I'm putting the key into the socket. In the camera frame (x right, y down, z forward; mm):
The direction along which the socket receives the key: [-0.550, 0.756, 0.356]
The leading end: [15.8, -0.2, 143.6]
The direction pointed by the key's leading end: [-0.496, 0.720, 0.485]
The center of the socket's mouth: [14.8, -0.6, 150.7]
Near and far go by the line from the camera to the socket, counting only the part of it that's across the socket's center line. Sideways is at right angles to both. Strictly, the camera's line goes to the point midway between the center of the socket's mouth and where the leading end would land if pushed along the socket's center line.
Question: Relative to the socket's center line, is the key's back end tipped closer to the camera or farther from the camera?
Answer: Closer

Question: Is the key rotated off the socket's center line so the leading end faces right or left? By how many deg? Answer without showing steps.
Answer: Right, 1°

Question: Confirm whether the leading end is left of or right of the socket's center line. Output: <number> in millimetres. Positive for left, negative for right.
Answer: -2

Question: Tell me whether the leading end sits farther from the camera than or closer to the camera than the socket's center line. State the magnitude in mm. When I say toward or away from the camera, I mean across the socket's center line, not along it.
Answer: Closer, 6 mm
